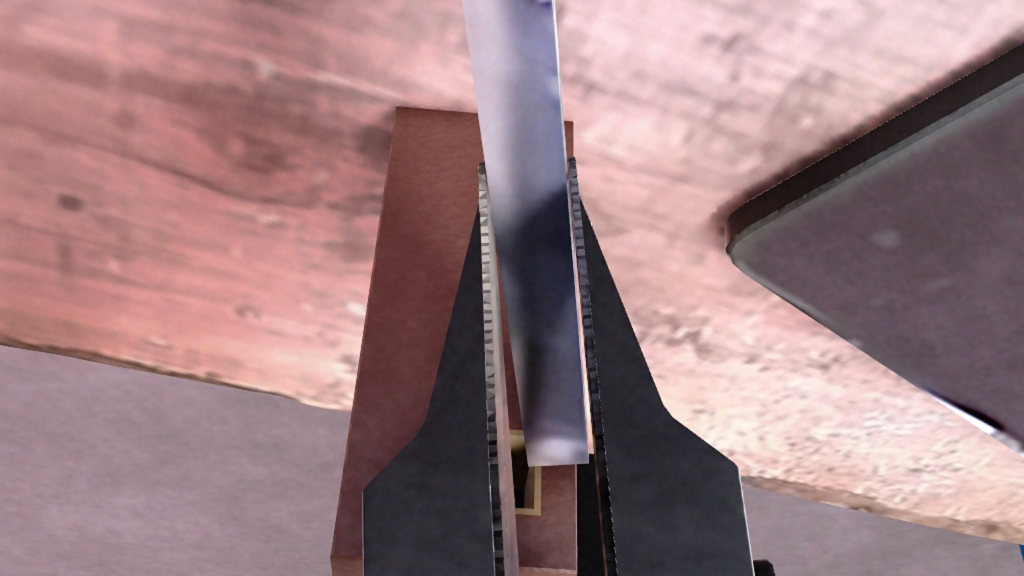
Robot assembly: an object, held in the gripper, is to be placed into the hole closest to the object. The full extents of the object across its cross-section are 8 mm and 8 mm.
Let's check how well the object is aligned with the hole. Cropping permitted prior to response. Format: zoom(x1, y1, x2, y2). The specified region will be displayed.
zoom(380, 226, 730, 576)
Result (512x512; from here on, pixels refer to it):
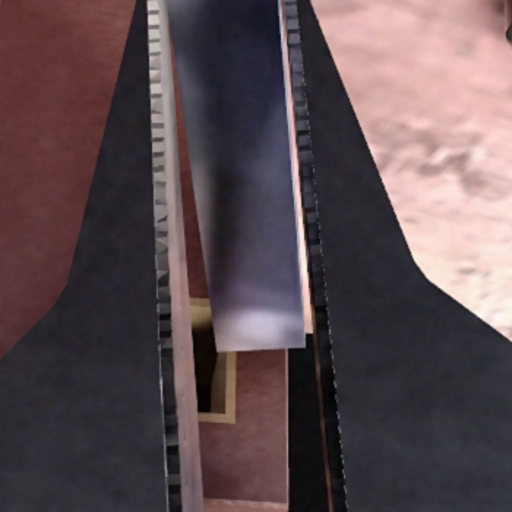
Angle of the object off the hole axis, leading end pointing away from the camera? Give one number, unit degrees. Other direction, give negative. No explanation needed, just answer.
-8
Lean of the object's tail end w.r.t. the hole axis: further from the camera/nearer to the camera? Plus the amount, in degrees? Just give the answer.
further, 8 deg
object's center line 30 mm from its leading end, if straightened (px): (309, 120)
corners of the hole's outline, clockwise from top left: (112, 300), (227, 308), (225, 414), (104, 405)
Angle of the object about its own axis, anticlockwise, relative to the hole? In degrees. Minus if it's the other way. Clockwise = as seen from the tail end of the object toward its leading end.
1
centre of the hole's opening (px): (167, 355)
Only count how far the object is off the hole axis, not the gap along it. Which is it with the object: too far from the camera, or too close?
Too far from the camera, 2 mm.
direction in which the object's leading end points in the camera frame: [0.10, 0.74, 0.67]
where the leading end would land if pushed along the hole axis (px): (250, 355)
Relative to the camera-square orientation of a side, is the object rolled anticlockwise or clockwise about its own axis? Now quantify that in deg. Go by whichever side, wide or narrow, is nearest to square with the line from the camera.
clockwise, 4 deg
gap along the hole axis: 8 mm
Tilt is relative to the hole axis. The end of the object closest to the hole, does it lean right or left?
It leans right.
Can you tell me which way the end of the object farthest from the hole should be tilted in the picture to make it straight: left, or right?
Right
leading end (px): (260, 315)
